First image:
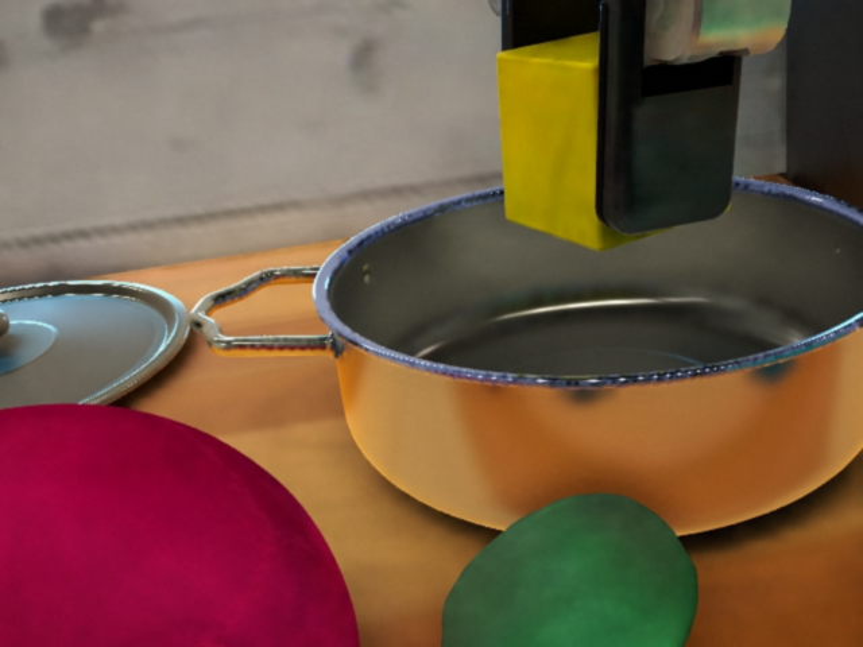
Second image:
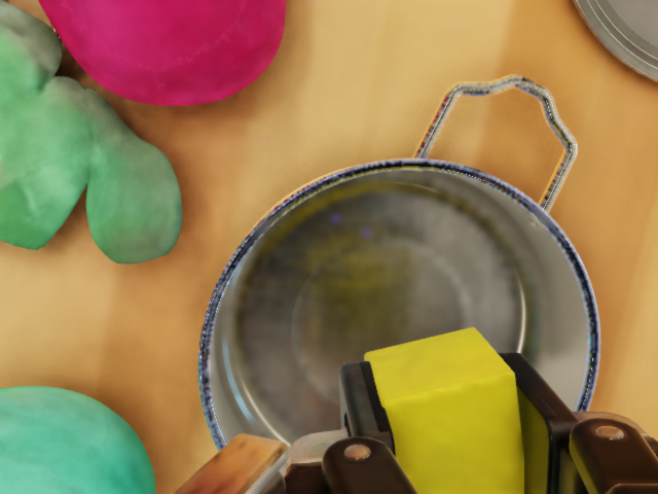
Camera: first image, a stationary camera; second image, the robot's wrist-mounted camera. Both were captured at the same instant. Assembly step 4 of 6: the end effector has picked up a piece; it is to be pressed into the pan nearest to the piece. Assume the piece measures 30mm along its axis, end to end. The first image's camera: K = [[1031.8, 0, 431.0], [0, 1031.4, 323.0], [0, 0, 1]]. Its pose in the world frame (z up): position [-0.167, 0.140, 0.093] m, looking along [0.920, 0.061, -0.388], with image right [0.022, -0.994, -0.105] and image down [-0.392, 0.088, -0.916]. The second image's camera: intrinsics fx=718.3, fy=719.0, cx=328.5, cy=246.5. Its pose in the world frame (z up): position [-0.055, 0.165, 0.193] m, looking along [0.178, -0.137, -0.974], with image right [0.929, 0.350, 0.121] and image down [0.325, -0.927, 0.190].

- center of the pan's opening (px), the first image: (596, 251)
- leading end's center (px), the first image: (614, 216)
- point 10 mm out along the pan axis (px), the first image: (593, 196)
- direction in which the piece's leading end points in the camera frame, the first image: [0.12, 0.92, 0.38]
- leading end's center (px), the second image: (427, 394)
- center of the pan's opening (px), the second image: (406, 365)
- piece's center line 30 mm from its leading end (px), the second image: (467, 452)
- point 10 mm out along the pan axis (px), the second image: (416, 380)
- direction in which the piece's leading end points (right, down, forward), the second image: [-0.13, -0.18, 0.98]
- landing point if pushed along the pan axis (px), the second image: (423, 388)
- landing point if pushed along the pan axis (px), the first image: (615, 238)
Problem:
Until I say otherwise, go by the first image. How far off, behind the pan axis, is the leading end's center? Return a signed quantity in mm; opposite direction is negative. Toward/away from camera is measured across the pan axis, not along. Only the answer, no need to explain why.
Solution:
6.8
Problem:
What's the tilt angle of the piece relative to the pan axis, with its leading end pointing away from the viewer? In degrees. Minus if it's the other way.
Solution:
0
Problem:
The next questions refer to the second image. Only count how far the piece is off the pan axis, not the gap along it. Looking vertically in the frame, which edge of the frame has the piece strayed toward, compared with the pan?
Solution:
The bottom edge
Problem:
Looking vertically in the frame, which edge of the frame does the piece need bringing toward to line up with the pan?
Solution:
The top edge
